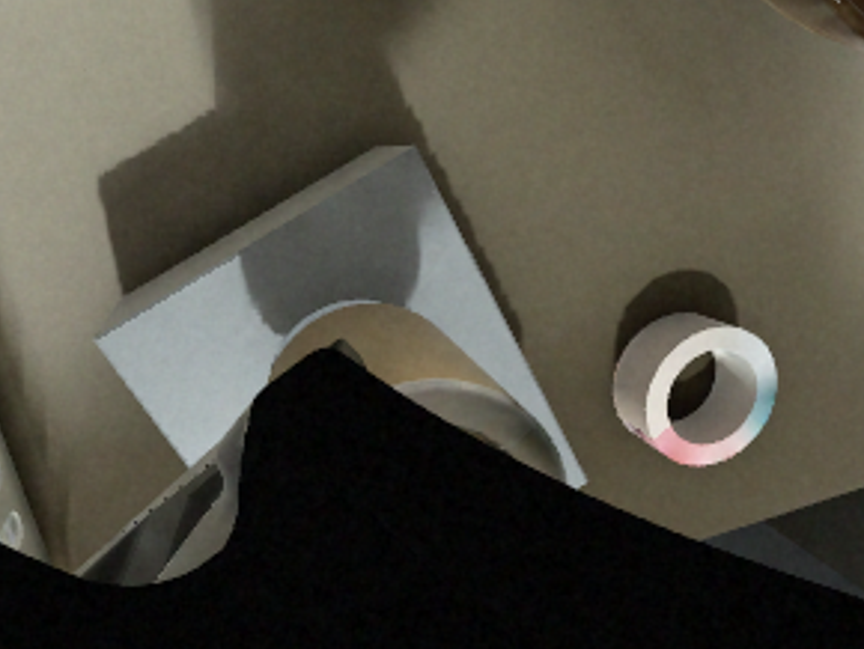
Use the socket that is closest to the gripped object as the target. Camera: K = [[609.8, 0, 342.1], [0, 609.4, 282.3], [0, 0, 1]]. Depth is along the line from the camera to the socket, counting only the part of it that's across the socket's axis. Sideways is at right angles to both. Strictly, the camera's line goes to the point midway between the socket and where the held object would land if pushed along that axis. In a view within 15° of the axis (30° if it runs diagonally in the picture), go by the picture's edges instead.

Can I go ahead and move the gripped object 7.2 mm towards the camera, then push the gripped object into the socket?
No. That move goes the wrong way. Shift the gripped object 7.2 mm away from the camera. Then slide it straight in.
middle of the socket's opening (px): (356, 384)
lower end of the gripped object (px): (367, 403)
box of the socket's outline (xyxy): [269, 300, 439, 464]
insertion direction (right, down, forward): [-0.18, -0.21, 0.96]
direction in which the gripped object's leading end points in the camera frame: [-0.15, -0.21, 0.97]
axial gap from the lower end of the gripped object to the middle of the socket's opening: 26.2 mm
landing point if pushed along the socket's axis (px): (343, 358)
